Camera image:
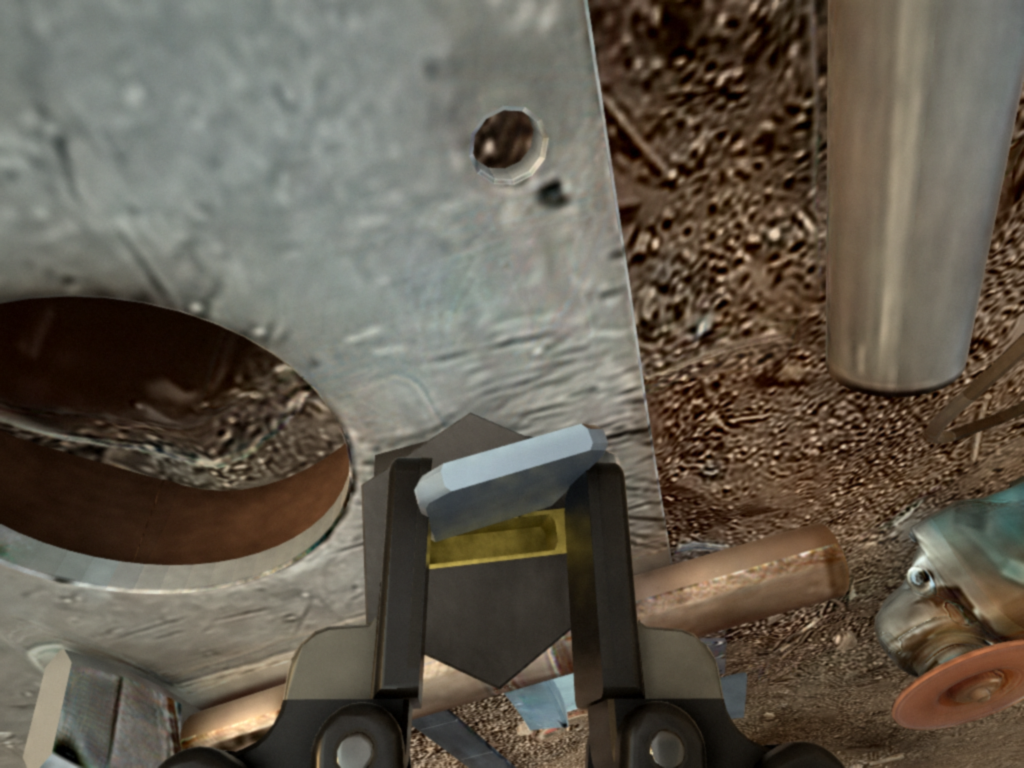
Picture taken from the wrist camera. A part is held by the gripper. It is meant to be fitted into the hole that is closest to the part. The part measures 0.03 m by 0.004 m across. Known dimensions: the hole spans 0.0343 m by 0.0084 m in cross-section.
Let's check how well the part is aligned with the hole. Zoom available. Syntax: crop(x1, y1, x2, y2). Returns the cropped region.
crop(310, 340, 570, 600)
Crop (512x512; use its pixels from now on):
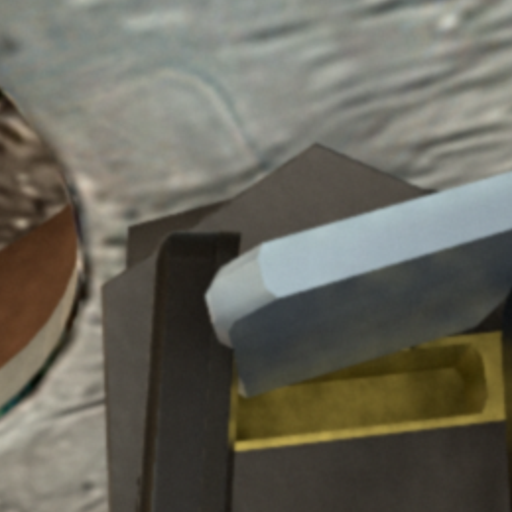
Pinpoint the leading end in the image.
[358, 345]
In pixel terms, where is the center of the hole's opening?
[342, 392]
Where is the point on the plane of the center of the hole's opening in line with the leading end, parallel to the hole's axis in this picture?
[357, 348]
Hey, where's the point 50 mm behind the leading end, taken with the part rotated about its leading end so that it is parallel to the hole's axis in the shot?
[394, 225]
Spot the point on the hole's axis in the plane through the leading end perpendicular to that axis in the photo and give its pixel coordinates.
[343, 390]
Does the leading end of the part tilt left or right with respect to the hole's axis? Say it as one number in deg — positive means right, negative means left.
0
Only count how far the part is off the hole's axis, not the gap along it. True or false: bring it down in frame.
True
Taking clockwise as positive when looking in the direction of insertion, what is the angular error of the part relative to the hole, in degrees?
-11°
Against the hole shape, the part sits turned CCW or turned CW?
CCW
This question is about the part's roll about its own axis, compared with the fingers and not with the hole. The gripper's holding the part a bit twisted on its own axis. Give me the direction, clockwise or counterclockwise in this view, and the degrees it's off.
Counterclockwise, 18°
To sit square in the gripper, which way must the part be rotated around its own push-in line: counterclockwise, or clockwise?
It must be rotated clockwise, by 18 degrees.
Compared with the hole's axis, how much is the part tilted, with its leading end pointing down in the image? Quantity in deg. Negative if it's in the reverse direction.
-4
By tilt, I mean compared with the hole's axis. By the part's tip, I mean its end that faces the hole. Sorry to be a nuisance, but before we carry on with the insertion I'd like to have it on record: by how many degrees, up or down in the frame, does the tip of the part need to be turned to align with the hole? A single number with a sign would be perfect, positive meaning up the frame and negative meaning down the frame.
-4°
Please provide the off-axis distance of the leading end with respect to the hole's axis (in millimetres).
6 mm
